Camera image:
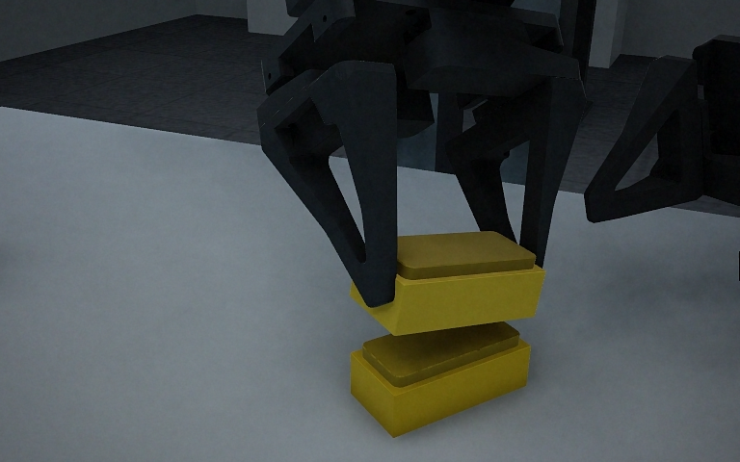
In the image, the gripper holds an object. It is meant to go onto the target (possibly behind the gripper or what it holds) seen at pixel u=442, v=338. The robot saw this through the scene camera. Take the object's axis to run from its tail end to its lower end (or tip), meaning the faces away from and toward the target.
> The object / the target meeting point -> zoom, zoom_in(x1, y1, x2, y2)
zoom_in(310, 162, 610, 462)
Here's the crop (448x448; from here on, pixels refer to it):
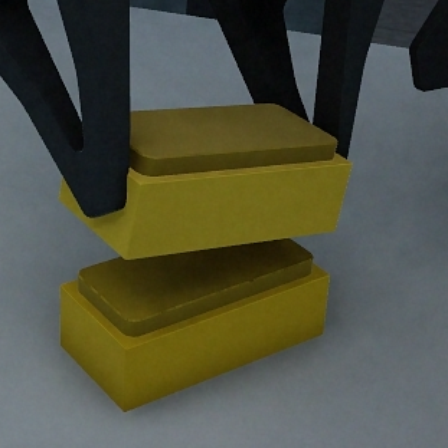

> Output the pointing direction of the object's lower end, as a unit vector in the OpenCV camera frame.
[-0.16, 0.93, 0.34]

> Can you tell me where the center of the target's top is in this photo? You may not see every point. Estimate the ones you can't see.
(197, 263)

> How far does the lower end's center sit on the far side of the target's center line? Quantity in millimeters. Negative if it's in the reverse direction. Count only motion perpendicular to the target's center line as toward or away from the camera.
-4

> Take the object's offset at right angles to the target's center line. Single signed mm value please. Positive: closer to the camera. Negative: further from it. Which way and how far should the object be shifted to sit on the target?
-4

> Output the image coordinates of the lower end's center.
(198, 216)

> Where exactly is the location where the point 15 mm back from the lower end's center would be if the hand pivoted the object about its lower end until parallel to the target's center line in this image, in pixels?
(201, 162)

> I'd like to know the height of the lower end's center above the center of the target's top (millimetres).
16

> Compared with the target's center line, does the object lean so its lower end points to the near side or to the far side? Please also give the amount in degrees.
6° to the near side

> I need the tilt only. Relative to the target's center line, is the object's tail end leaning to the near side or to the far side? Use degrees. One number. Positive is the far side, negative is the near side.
6

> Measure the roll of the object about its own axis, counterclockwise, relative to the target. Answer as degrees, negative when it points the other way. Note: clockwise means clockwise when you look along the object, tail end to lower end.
-1

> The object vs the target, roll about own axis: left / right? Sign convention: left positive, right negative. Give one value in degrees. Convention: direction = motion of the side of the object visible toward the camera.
1

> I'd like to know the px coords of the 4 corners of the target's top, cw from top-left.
(71, 270), (254, 212), (320, 257), (129, 324)

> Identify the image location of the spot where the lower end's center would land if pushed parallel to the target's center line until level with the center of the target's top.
(195, 271)

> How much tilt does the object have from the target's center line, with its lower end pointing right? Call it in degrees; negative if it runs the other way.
-8

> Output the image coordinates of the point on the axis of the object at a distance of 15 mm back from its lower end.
(210, 161)

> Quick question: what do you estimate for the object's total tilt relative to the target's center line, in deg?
10
